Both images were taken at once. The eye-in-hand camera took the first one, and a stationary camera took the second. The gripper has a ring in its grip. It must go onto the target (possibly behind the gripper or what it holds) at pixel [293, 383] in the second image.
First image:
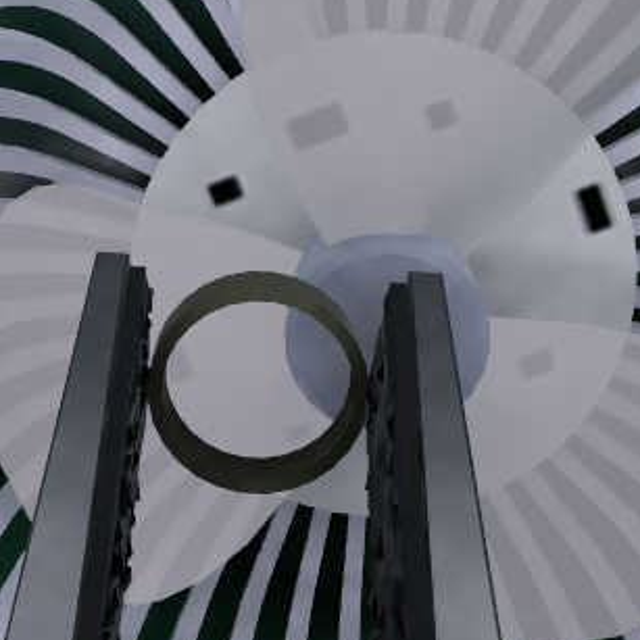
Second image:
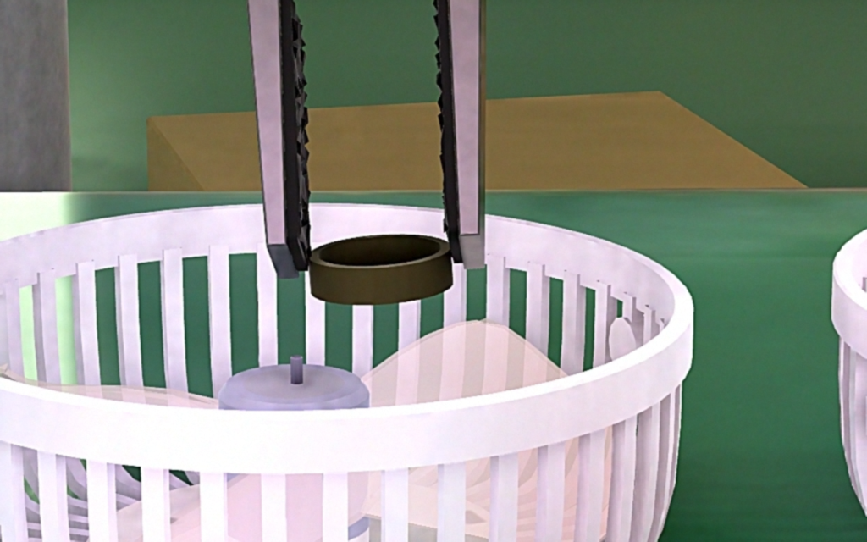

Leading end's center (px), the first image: [257, 373]
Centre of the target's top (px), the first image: [386, 344]
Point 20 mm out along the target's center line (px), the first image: [392, 390]
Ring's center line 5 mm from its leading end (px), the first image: [257, 386]
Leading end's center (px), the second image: [382, 287]
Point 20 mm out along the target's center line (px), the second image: [292, 287]
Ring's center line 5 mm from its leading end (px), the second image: [380, 262]
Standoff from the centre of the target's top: 20.6 mm
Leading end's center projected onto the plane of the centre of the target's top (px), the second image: [382, 385]
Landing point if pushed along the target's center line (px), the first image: [266, 328]
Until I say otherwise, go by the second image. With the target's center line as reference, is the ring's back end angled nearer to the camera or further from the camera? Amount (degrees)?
1.4° further
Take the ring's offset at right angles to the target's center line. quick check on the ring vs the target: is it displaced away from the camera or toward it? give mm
toward the camera, 2.0 mm
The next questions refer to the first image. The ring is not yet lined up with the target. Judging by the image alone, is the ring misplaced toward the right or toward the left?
Toward the left
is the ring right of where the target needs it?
no
